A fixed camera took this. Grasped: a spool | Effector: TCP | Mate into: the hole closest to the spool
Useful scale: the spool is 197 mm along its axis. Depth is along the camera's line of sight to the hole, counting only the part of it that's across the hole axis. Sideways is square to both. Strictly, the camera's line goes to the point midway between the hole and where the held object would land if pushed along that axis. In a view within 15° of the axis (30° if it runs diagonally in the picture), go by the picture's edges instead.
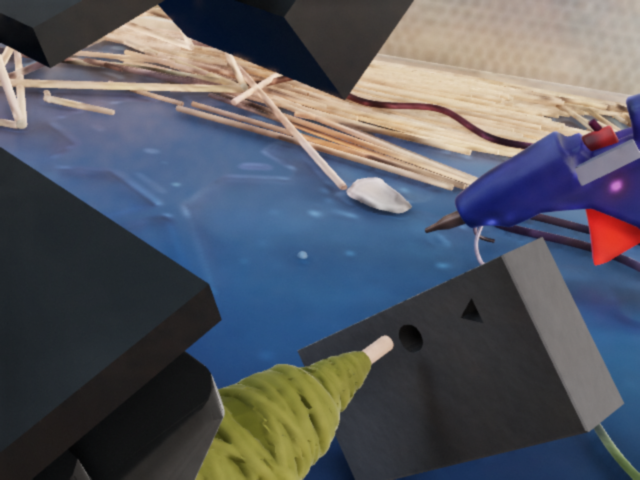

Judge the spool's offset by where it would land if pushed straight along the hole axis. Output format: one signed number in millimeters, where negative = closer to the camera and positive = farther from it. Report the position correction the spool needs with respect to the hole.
2
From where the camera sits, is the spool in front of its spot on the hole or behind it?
in front
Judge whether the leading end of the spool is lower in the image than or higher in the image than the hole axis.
higher
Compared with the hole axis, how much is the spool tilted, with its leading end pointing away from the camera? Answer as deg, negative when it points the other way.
-8
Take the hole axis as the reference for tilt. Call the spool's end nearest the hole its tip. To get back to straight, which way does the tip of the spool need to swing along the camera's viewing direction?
Away from the camera
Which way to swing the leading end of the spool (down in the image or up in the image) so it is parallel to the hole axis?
down
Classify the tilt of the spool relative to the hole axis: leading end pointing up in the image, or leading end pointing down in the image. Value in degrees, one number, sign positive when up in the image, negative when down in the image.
8
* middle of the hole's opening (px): (410, 338)
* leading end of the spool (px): (388, 341)
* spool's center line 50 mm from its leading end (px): (249, 443)
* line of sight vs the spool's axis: 54 deg
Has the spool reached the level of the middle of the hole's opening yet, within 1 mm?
no
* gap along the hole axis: 11 mm
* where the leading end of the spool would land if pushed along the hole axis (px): (412, 329)
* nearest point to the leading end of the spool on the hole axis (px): (386, 350)
